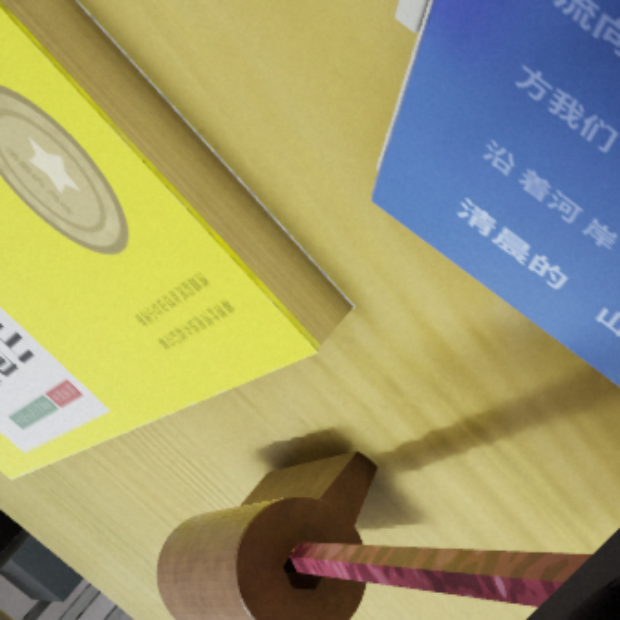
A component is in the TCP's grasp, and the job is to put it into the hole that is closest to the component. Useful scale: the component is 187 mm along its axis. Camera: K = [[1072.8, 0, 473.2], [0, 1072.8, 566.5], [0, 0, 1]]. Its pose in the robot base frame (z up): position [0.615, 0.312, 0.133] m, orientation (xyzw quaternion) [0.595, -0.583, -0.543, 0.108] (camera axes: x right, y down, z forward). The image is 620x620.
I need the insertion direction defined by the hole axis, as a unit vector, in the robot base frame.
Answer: [-0.49, 0.87, 0.00]
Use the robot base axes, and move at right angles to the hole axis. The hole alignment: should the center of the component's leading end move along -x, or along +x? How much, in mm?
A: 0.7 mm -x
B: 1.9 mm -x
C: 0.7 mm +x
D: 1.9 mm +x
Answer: B
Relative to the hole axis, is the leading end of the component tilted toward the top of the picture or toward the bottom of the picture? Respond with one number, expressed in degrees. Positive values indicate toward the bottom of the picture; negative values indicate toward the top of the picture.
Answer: -3
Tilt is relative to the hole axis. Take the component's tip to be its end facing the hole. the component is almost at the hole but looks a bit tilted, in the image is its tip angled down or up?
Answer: its tip is angled up.
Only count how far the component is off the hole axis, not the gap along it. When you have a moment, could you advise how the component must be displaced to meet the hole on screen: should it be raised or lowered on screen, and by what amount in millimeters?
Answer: Lowered, 2.4 mm
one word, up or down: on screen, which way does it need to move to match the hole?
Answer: down
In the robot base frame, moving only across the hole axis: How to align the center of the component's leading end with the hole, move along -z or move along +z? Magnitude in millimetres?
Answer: +z, 1.2 mm
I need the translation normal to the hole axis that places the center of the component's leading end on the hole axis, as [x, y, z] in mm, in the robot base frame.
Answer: [-1.9, -1.1, 1.2]
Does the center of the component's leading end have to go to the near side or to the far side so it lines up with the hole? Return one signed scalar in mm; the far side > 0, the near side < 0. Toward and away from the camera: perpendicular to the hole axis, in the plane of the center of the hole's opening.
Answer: 0.8
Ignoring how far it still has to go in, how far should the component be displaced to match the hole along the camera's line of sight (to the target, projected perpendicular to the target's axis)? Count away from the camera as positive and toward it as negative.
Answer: +0.8 mm
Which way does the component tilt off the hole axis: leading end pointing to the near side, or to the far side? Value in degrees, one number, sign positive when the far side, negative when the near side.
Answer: 12
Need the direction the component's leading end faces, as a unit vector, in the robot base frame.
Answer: [-0.58, 0.79, -0.17]
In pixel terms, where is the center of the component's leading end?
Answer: (306, 557)
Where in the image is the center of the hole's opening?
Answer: (304, 569)
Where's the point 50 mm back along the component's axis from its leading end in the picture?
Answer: (383, 564)
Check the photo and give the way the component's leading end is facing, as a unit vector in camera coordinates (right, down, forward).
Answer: [-0.40, -0.03, 0.92]
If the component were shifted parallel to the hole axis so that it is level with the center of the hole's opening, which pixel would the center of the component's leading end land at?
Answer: (300, 558)
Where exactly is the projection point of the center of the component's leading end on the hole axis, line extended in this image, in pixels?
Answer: (311, 568)
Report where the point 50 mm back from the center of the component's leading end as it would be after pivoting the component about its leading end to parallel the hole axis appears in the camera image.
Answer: (437, 547)
